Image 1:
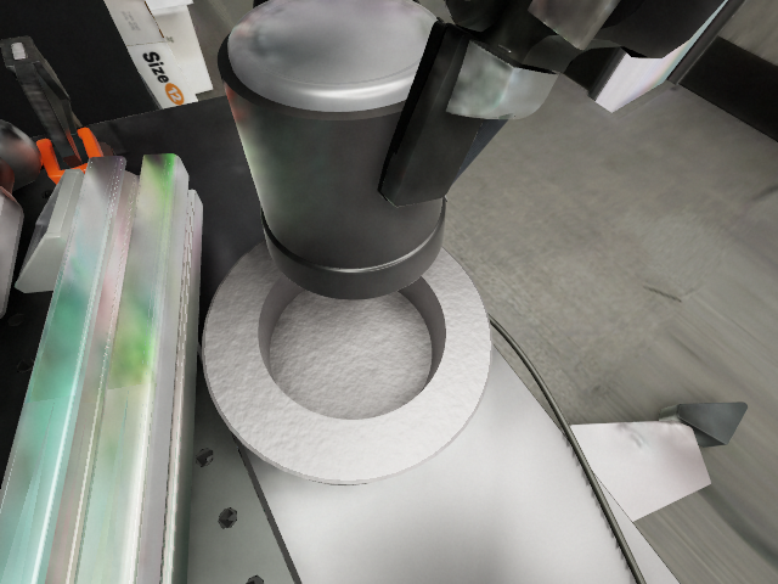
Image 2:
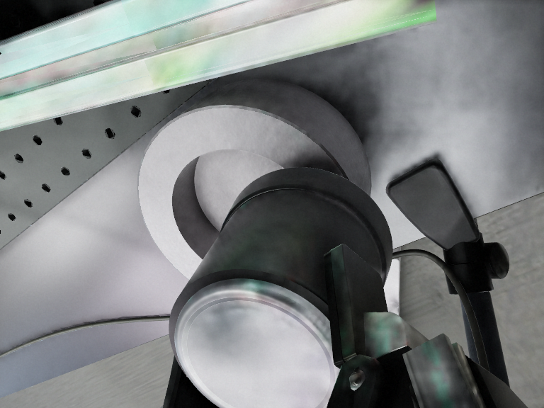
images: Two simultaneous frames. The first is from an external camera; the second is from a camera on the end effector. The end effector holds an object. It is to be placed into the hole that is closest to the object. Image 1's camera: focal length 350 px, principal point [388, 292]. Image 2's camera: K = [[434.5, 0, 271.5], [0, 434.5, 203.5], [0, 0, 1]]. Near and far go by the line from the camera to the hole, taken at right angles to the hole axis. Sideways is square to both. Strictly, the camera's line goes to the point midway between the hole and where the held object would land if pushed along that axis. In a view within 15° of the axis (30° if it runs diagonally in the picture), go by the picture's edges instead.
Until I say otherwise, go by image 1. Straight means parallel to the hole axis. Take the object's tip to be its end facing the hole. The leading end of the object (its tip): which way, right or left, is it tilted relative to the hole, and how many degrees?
Right, 6°
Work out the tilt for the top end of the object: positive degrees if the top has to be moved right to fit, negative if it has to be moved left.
+6°
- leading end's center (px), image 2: [306, 246]
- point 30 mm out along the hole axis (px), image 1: [358, 286]
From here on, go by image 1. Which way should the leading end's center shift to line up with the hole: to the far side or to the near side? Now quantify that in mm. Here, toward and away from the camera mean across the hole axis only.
near side, 37.4 mm
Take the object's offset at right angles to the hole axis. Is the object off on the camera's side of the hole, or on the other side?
the other side
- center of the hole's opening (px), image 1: [355, 322]
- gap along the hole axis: 18.2 mm
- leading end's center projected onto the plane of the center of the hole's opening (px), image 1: [354, 249]
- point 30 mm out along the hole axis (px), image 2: [219, 255]
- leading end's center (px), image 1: [356, 224]
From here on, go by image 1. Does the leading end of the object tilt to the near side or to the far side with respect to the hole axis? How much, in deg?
near side, 1 degree
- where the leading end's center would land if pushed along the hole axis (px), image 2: [314, 224]
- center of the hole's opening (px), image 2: [242, 220]
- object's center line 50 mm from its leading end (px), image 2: [276, 317]
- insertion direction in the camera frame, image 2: [0.29, -0.49, 0.82]
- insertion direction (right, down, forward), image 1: [-0.12, 0.49, 0.86]
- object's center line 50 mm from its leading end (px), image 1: [346, 113]
